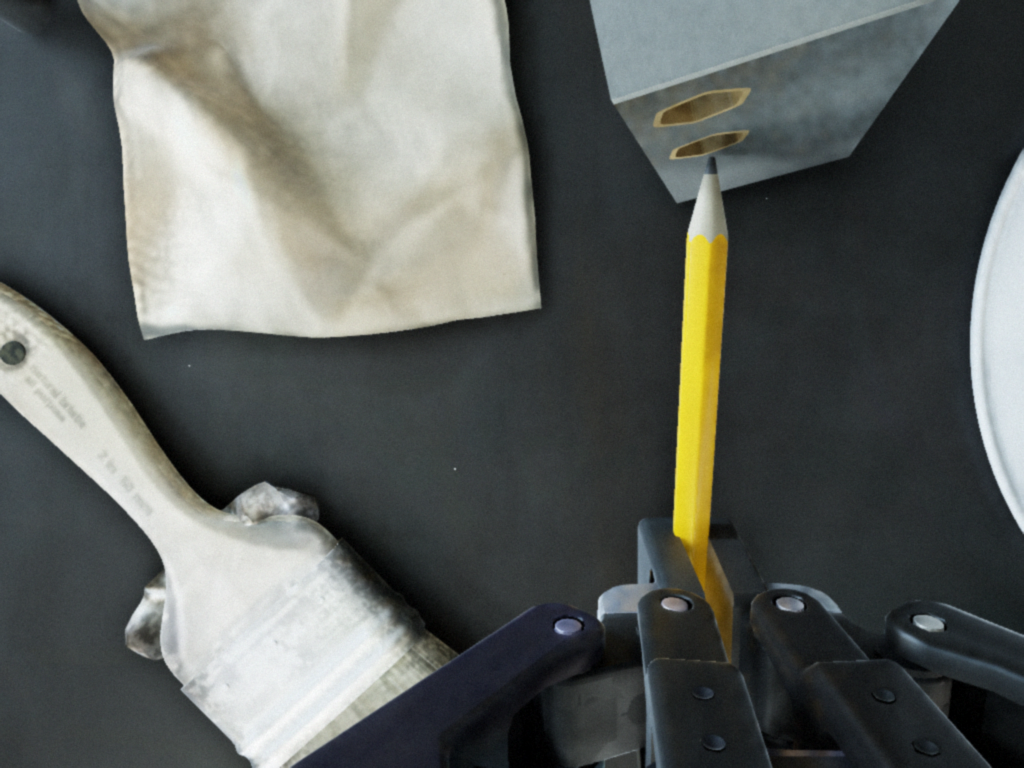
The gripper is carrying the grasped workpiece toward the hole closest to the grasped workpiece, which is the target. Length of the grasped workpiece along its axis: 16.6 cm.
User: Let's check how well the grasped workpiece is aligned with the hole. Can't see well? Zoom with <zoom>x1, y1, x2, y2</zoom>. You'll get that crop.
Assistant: <zoom>580, 120, 820, 360</zoom>
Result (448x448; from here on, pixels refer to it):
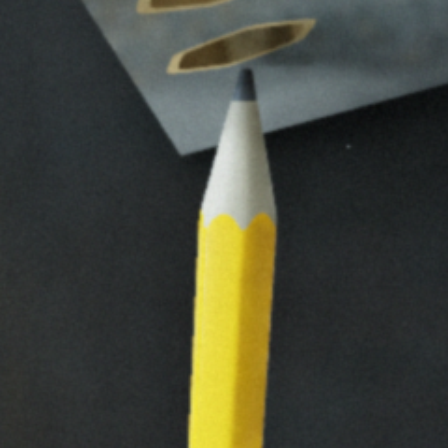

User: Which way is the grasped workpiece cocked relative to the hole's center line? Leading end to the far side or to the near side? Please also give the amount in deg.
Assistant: 13° to the near side

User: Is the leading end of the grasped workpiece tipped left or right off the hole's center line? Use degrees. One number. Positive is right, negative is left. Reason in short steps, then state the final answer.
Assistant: Leading end at (246, 68)
30 mm back along its center line: (228, 372)
If it were straight, that would be at (309, 372)
The difference has a component of 80.6 px left
At about 10.41 px/mm, that's 80.6 / 10.41 = 7.7 mm
Its rear end leans asin(7.7 / 30) = 15° that way, so its leading end points right
Final answer: 15
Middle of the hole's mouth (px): (239, 47)
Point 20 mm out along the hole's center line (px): (282, 250)
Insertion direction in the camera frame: [-0.22, -0.98, -0.04]
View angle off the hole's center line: 78°
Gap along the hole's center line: 2.1 mm
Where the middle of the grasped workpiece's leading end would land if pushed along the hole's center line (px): (241, 46)
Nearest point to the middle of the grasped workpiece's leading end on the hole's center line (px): (244, 69)
